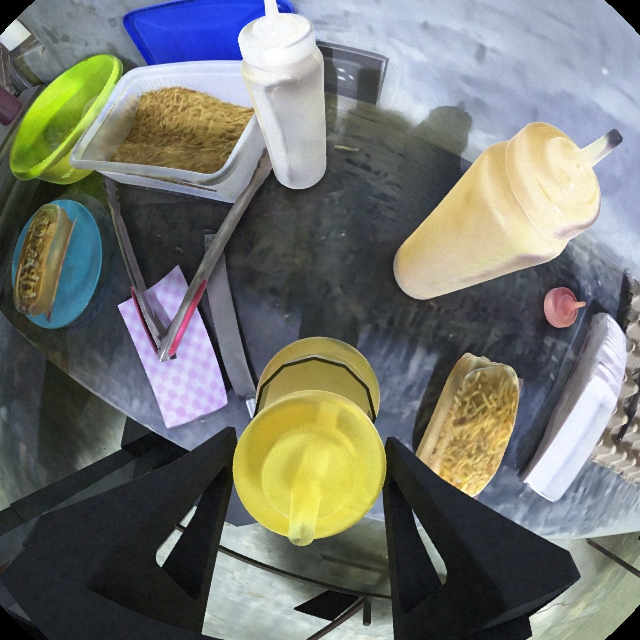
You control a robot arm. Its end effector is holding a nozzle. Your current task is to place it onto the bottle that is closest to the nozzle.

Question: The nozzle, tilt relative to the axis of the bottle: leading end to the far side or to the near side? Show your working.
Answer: If it were straight, the nozzle would be seen about 24° from end-on
It's seen about 20° from end-on
Its tail end leans 24 - 20 = 4° to the near side, so its leading end points to the far side
Answer: far side
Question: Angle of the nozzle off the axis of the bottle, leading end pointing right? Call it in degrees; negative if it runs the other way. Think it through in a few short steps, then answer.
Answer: Leading end at (310,460)
50 mm back along its center line: (302,529)
If it were straight, that would be at (297,540)
The difference has a component of 3.0 px right
At about 4.37 px/mm, that's 3.0 / 4.37 = 0.7 mm
Its tail end leans asin(0.7 / 50) = 1° that way, so its leading end points left
Answer: -1
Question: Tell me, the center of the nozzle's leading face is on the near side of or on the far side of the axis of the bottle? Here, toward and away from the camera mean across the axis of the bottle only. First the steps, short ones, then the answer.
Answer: Leading end at (310,460), bottle at (314,418)
Gap along the axis ≈ 9.5 mm
Pushed straight on, it lands at (311,451)
Its miss has a component of 32.9 px to the far side
Scale that way ≈ 2.25 px/mm
Offset = 32.9 / 2.25 = 14.6 mm
Answer: far side
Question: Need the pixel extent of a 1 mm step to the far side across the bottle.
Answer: 2.3
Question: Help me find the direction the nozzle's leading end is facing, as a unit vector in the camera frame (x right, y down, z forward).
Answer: [0.00, 0.13, 0.99]
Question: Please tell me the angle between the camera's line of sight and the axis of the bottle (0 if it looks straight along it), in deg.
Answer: 16 degrees
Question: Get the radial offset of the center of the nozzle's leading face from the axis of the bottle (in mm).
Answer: 14.7 mm
